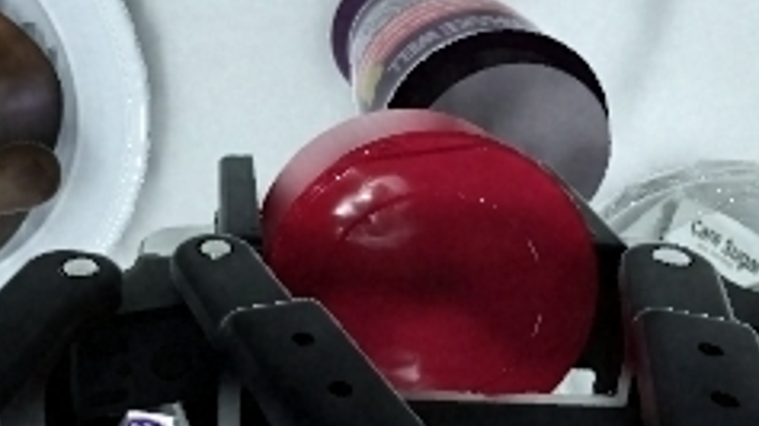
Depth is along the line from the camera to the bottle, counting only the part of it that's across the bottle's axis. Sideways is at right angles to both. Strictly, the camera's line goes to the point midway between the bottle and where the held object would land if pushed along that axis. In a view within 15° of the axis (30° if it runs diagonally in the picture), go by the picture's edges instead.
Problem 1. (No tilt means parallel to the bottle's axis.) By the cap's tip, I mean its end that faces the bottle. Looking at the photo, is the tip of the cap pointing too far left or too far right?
It's pointing too far left.
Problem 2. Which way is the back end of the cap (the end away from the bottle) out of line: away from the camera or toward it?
Toward it
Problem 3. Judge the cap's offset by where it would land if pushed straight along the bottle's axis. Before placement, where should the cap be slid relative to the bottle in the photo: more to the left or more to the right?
It should be slid more to the right.
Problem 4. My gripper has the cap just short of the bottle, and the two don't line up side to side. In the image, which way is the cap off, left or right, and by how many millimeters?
Left, 25.9 mm
